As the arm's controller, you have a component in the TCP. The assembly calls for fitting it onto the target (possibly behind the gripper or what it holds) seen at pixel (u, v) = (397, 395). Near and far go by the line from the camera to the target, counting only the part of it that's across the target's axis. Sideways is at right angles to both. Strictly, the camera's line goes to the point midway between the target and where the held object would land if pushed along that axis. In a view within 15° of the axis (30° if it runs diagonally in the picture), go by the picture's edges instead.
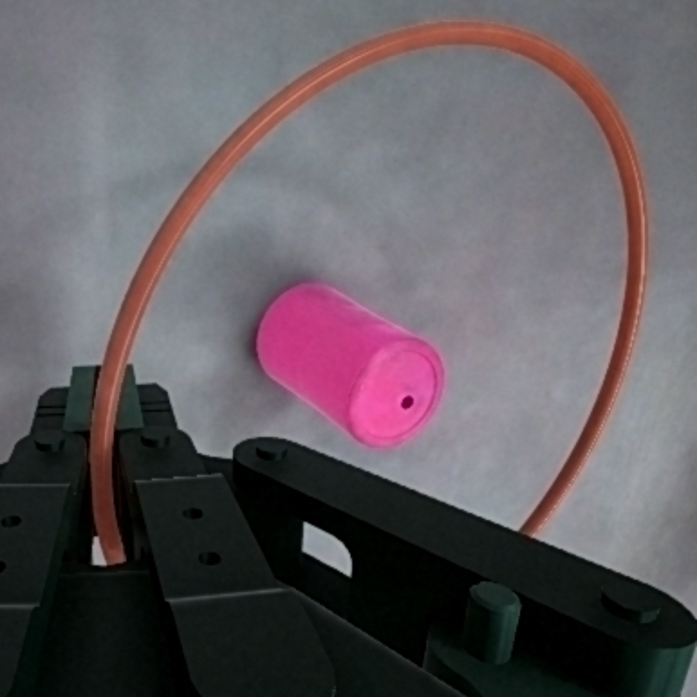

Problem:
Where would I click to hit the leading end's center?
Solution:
(401, 396)
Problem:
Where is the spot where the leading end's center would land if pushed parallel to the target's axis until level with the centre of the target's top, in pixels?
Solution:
(375, 382)
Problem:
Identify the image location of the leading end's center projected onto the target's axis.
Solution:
(424, 410)
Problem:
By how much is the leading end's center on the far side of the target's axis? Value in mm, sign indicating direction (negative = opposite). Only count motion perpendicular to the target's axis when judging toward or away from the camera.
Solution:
-8.2
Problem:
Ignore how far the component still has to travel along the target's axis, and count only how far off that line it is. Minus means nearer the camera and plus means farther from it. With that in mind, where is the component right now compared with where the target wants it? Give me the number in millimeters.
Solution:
-8.2 mm
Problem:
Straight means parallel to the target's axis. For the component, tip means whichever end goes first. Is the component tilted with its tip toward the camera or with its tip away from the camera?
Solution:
It's tilted 5° with its tip toward the camera.
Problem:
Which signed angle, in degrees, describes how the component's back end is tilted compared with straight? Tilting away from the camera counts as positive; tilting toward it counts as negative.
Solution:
+5°
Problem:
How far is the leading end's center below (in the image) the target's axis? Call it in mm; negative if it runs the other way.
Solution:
-0.3
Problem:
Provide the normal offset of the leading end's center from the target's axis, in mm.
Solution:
8.2
